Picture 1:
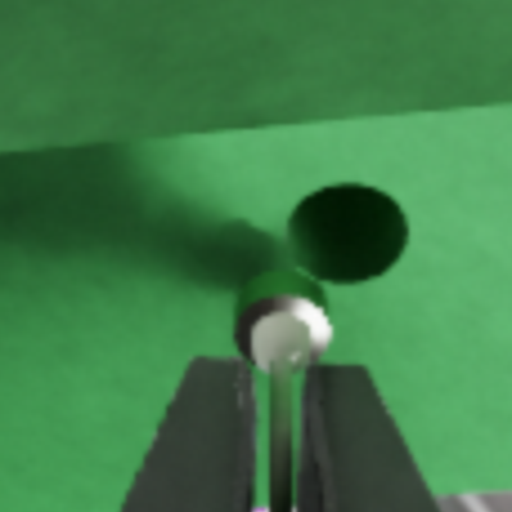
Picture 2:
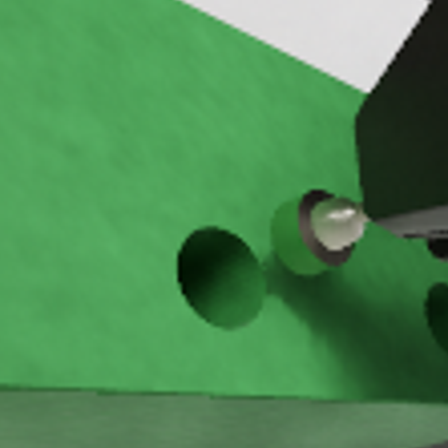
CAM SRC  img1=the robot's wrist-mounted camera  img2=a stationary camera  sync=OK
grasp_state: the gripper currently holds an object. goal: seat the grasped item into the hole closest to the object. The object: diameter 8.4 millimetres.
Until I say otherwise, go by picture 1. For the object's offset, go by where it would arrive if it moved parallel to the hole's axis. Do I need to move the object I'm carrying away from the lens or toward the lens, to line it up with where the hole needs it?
I need to move it toward the lens.
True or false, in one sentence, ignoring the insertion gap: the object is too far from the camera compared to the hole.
True, it is too far from the camera.
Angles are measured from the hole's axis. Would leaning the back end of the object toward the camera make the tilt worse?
Yes
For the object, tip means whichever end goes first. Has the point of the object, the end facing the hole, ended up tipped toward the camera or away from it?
Away from it
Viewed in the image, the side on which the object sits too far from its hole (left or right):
Left
